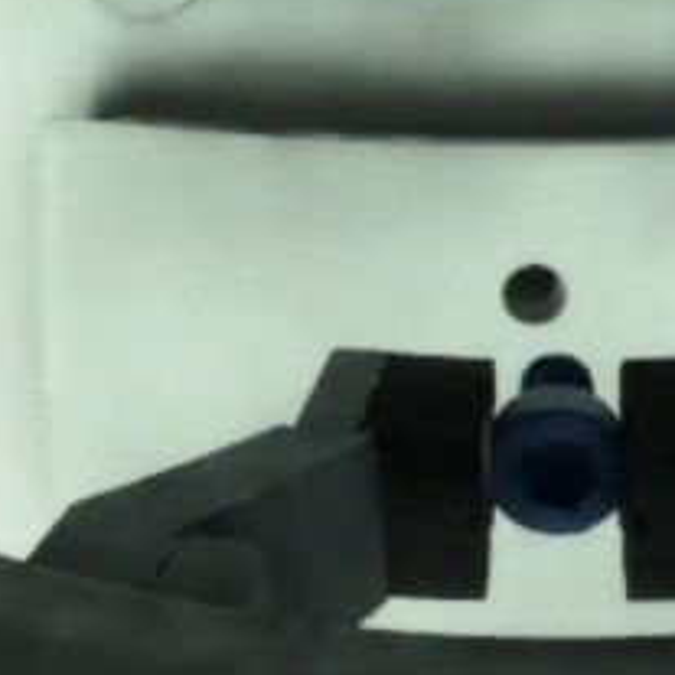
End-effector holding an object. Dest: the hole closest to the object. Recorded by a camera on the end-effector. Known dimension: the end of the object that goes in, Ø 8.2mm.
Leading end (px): (556, 385)
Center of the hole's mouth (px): (535, 294)
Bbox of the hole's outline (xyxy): [503, 264, 566, 323]
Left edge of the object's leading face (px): (519, 384)
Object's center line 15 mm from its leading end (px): (555, 426)
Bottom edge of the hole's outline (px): (535, 323)
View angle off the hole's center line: 13 deg
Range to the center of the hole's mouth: 14.5 cm
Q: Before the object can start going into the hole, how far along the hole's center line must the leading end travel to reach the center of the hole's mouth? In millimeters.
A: Unclear when looking along the axis: about 18 to 34 mm. A side view would help.
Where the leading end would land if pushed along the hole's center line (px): (534, 320)
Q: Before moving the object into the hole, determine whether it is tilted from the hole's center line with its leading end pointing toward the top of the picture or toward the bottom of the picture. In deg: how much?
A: 1 deg down
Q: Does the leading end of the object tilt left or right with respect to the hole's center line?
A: Right
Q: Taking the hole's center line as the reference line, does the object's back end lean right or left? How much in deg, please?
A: 6 deg left
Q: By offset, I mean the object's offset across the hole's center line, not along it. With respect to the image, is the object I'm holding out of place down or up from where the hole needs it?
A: down
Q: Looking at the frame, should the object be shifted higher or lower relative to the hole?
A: Higher
